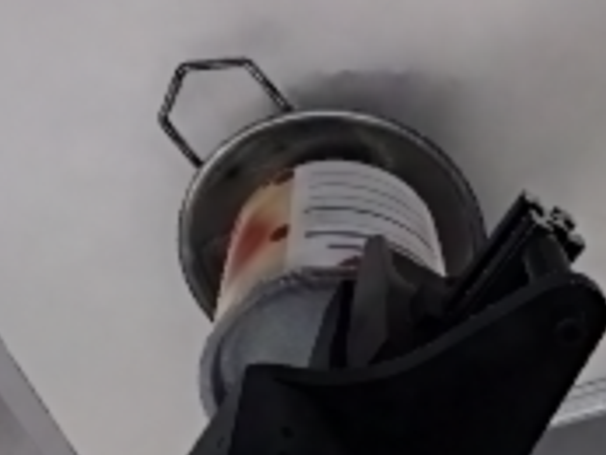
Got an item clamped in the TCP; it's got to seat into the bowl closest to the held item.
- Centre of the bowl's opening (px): [331, 252]
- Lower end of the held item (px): [334, 250]
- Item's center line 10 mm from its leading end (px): [334, 270]
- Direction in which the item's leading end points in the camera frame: [-0.01, -0.38, 0.93]
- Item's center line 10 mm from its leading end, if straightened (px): [332, 269]
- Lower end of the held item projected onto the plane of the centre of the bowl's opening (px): [336, 239]
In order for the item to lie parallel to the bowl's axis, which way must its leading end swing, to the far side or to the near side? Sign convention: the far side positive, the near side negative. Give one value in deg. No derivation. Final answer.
1.4
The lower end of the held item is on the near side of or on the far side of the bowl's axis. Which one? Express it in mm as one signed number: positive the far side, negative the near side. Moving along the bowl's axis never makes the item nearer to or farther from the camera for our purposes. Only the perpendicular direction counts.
-5
